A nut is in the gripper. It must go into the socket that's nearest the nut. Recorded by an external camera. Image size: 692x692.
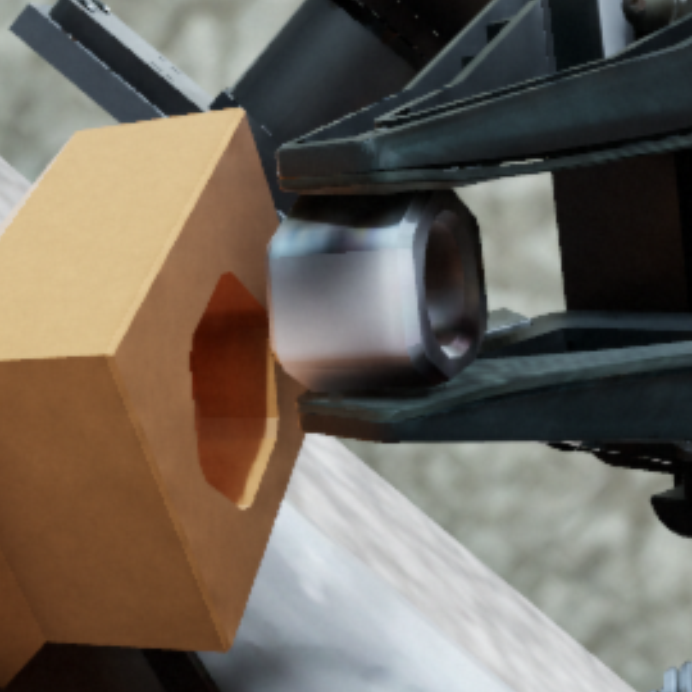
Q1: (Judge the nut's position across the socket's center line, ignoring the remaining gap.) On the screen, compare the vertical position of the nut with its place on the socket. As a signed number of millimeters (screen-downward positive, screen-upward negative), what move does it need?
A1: +9.9 mm

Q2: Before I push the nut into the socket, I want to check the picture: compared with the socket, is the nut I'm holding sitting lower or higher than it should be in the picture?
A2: higher

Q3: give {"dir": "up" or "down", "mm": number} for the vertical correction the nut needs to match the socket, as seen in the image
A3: {"dir": "down", "mm": 9.9}

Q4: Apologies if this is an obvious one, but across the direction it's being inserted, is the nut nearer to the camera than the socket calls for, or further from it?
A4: further

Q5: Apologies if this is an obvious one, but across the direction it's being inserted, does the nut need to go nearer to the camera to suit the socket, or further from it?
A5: nearer

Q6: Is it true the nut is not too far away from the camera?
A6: No

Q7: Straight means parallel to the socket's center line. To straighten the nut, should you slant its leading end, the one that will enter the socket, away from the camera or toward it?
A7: toward

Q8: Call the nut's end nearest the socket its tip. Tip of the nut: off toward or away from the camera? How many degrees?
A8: Away, 7°

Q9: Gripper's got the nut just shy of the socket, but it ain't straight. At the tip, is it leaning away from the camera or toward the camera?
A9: Away
